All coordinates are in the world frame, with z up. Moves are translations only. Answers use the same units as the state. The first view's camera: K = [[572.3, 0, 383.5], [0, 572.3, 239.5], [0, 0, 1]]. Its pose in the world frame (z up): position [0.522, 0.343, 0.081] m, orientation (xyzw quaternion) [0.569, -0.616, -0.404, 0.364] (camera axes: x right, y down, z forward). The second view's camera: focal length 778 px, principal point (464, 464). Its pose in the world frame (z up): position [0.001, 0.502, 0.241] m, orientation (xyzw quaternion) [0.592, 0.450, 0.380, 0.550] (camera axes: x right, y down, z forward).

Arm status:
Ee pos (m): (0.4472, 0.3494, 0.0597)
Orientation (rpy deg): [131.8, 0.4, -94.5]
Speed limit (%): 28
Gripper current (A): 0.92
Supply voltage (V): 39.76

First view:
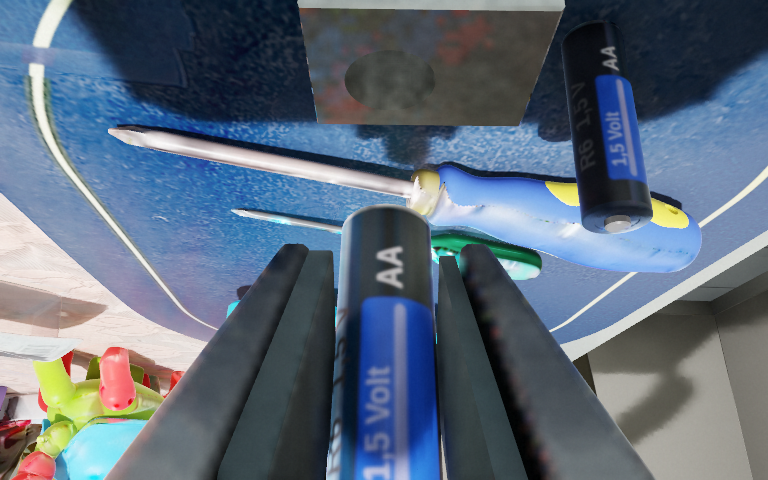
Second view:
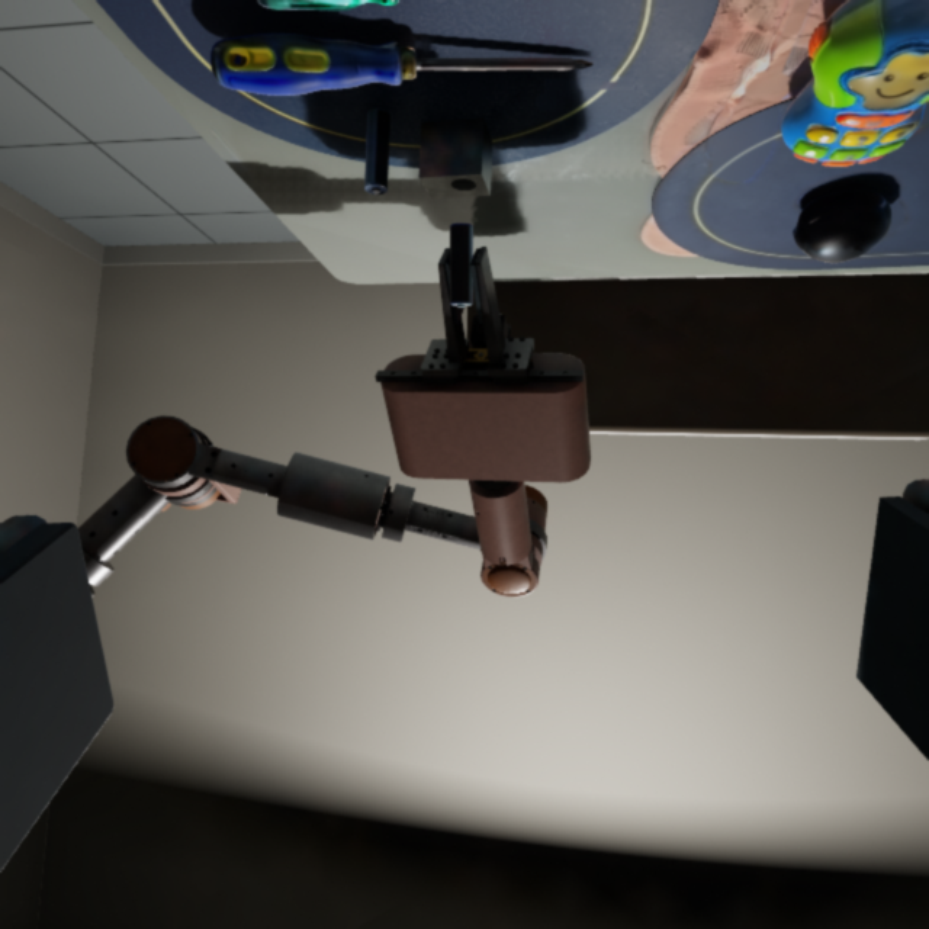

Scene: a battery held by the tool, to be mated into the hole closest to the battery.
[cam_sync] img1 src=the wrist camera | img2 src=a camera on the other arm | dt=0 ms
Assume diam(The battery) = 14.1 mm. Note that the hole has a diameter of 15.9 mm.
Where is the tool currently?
(0.4472, 0.3494, 0.0597)

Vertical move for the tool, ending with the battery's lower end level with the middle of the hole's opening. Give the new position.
(0.4472, 0.3494, 0.0325)

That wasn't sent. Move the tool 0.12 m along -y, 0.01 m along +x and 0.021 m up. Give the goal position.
(0.4572, 0.2294, 0.0807)
